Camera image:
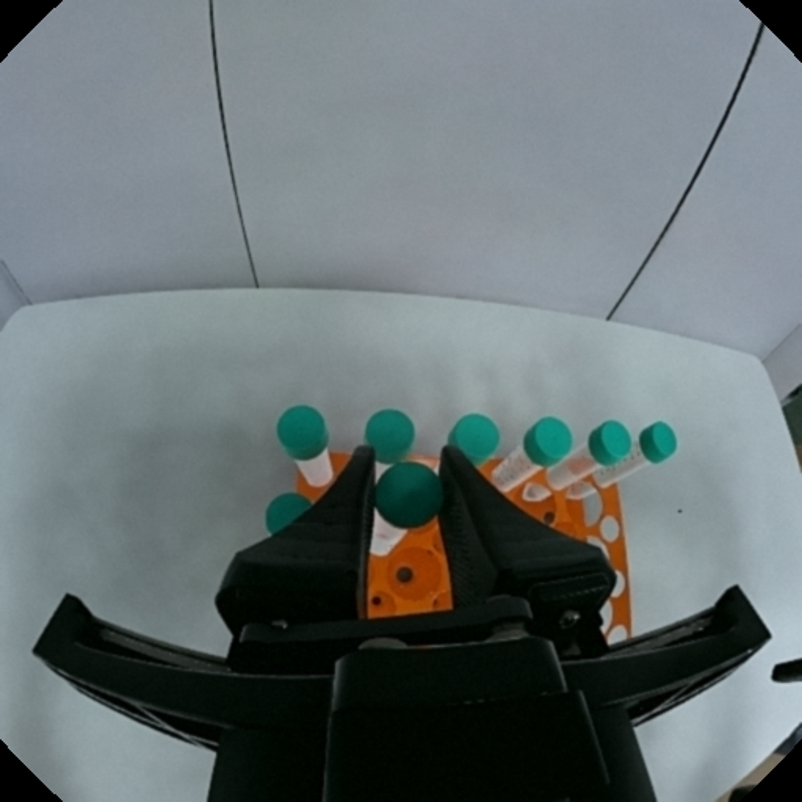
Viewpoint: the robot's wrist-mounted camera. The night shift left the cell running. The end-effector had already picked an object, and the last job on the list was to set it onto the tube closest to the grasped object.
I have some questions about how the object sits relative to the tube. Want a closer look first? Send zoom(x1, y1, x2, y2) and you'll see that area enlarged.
zoom(320, 440, 480, 600)
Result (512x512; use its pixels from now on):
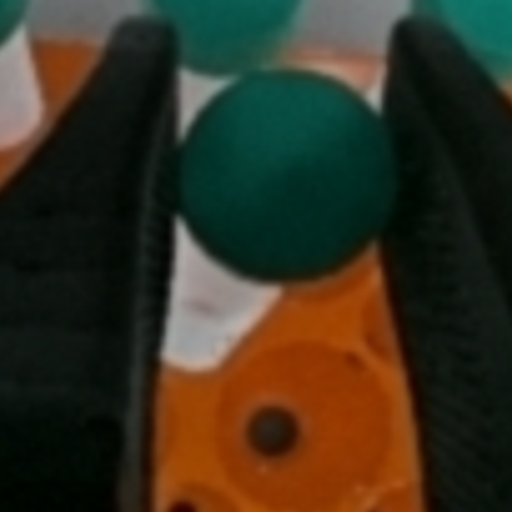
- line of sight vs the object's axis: 4.3°
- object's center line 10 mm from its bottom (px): [288, 174]
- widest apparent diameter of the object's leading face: 216 px
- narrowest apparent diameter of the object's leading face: 212 px
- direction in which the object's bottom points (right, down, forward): [-0.03, 0.31, 0.95]
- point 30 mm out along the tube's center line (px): [241, 199]
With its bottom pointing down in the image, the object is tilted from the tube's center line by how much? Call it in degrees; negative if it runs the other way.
-9.9
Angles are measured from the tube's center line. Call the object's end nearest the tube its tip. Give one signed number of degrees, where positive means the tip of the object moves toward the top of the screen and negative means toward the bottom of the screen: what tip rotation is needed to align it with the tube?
-9.9
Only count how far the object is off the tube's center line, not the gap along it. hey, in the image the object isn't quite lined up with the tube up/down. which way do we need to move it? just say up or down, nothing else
down
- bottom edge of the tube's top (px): [219, 324]
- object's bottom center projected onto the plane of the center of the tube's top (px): [261, 221]
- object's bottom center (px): [282, 180]
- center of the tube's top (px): [220, 253]
